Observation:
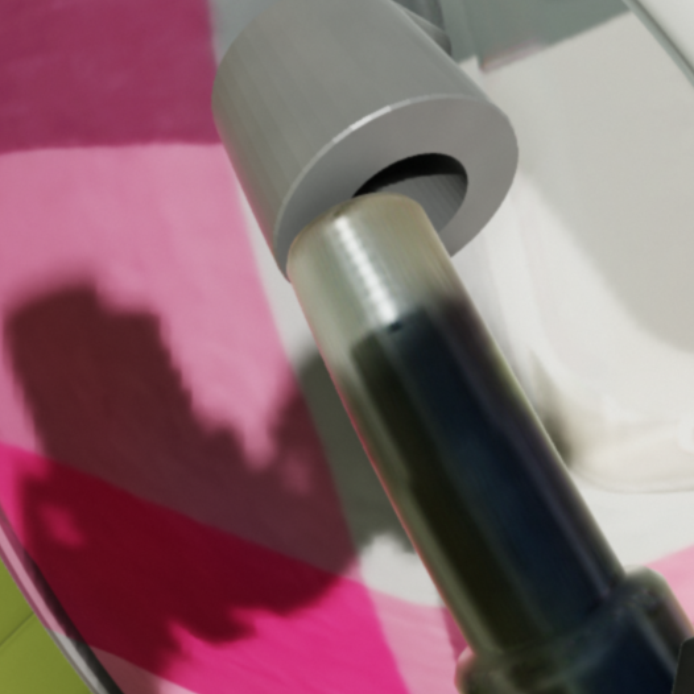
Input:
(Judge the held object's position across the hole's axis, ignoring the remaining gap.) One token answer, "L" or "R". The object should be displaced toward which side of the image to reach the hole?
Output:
R
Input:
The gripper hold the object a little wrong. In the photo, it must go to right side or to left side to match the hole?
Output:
Right side
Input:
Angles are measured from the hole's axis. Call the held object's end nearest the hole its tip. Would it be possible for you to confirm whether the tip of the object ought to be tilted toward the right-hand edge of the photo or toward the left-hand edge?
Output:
It ought to be tilted toward the left-hand edge.
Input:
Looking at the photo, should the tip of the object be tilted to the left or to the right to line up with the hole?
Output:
To the left.
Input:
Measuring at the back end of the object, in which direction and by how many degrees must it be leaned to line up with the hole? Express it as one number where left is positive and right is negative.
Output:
-5.1°
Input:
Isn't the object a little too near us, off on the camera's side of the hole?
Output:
Yes
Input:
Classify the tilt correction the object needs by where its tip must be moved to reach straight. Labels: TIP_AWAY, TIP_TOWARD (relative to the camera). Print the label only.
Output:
TIP_AWAY
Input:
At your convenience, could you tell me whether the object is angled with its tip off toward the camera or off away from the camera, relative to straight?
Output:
Toward
